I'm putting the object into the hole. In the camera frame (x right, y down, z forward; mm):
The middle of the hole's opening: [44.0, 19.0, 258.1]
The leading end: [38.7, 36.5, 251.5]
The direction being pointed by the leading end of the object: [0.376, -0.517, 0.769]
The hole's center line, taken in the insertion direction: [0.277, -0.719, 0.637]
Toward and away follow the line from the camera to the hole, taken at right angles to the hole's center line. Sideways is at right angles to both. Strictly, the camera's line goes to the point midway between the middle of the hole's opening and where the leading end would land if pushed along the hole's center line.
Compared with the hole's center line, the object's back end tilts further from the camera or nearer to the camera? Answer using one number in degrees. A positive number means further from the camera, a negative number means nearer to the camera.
-14

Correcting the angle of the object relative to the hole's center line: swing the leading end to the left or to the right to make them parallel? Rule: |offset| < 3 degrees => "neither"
Left

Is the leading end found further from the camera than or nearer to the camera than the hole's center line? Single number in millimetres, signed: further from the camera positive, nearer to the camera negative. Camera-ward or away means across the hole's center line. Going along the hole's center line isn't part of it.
+7
